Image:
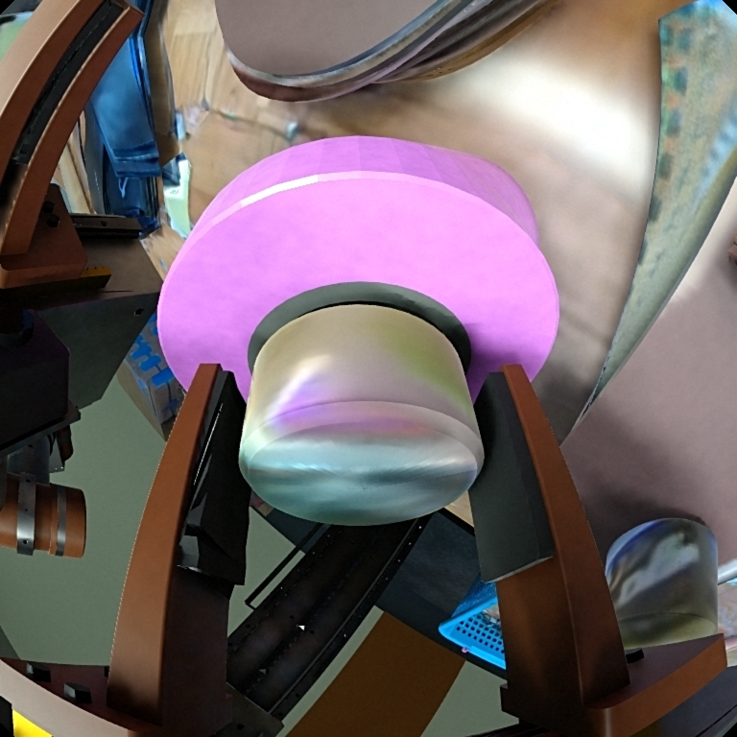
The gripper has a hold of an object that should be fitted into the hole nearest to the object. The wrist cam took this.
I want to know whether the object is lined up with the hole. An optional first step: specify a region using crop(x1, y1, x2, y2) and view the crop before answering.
crop(150, 150, 560, 560)
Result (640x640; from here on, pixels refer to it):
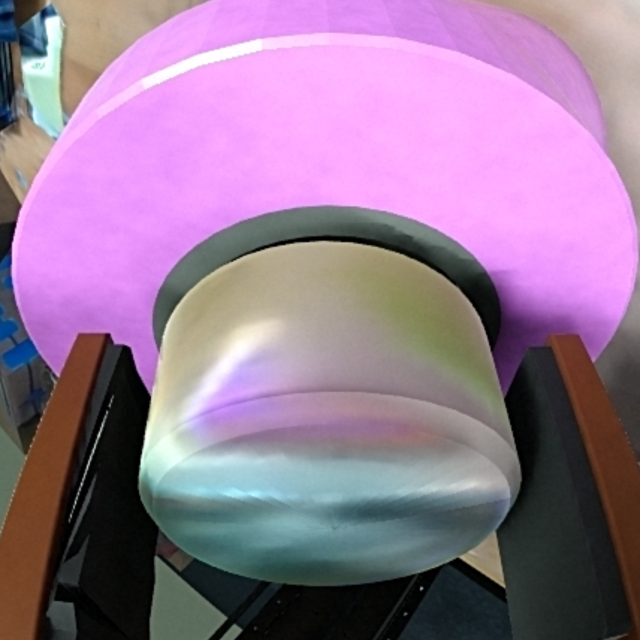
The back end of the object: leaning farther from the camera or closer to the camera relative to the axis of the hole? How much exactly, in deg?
7° closer
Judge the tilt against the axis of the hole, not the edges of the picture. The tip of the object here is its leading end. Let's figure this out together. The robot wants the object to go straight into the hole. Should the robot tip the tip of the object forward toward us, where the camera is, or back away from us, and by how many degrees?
Forward toward us, 7 degrees.
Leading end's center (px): (325, 381)
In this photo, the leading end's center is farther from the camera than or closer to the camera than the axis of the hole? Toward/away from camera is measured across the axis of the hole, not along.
Closer
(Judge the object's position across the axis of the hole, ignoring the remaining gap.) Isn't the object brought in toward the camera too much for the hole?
Yes
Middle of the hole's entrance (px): (328, 347)
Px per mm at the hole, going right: 5.9
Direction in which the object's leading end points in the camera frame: [-0.04, -0.72, 0.69]
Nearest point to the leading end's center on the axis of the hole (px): (331, 411)
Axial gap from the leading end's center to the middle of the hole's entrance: 12 mm
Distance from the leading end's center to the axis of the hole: 9 mm
